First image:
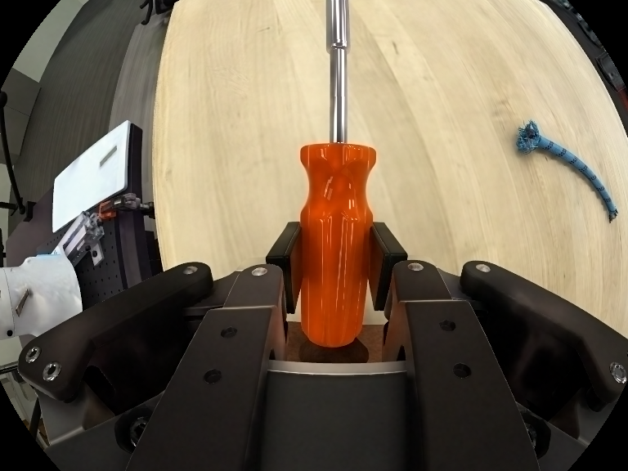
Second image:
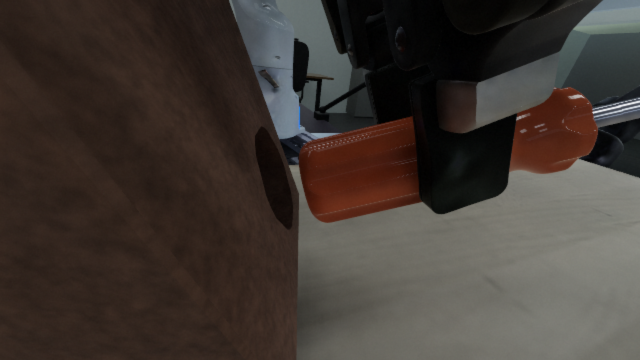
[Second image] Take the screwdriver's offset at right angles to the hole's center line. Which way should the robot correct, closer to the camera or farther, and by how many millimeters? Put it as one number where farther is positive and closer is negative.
-4.6 mm
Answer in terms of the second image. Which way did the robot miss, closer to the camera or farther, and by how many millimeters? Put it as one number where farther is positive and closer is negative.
+4.6 mm
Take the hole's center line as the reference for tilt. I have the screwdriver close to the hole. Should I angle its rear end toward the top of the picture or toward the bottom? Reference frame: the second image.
Top
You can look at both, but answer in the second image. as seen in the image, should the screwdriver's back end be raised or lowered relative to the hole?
it should be raised.
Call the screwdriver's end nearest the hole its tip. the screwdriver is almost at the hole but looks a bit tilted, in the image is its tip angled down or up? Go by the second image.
its tip is angled up.
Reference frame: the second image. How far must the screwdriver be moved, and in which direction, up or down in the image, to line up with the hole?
4.9 mm up
